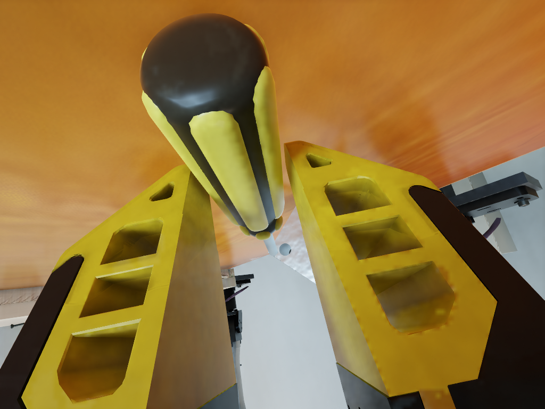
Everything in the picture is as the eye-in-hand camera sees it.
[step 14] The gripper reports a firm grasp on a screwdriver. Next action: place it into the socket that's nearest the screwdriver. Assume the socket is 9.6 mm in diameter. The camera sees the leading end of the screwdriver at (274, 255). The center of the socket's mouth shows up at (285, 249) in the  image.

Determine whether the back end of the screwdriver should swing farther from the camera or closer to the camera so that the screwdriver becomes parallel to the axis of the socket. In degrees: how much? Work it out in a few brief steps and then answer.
Leading end at (274, 255)
50 mm back along its center line: (268, 237)
If it were straight, that would be at (247, 246)
The difference has a component of 15.6 px closer to the camera
At about 1.79 px/mm, that's 15.6 / 1.79 = 8.7 mm
Its back end leans asin(8.7 / 50) = 10° that way, so its leading end points farther from the camera
=> Farther, 10°
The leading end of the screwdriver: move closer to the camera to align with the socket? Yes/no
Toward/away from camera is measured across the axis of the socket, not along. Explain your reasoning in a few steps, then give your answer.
Leading end at (274, 255), socket at (285, 249)
Gap along the axis ≈ 29.7 mm
Pushed straight in, it lands at (285, 258)
Its miss has a component of 3.5 px closer to the camera
Scale that way ≈ 1.25 px/mm
Offset = 3.5 / 1.25 = 2.8 mm
=> No
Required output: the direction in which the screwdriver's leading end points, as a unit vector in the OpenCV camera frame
[0.08, 0.34, 0.94]
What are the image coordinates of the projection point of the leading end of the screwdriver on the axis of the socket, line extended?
(274, 244)
